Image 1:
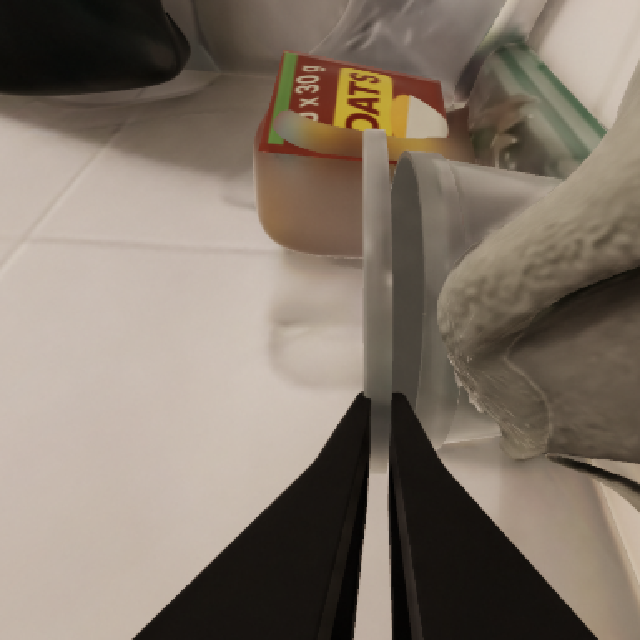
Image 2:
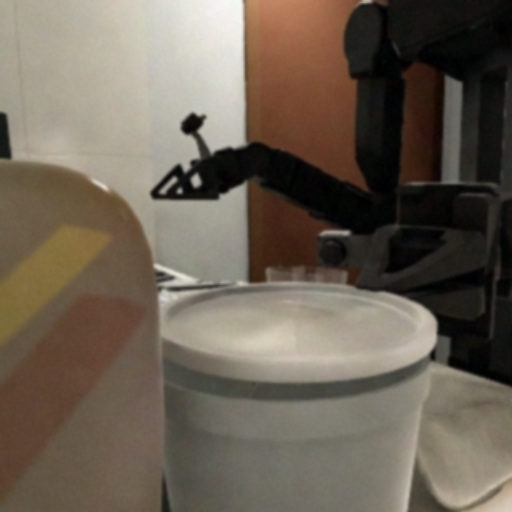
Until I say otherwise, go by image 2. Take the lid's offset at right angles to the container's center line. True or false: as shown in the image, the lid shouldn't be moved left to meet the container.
False
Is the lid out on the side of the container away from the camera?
Yes
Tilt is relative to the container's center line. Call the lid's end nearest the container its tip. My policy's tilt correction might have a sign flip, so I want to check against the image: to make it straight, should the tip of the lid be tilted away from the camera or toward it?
The tip should be tilted toward the camera.
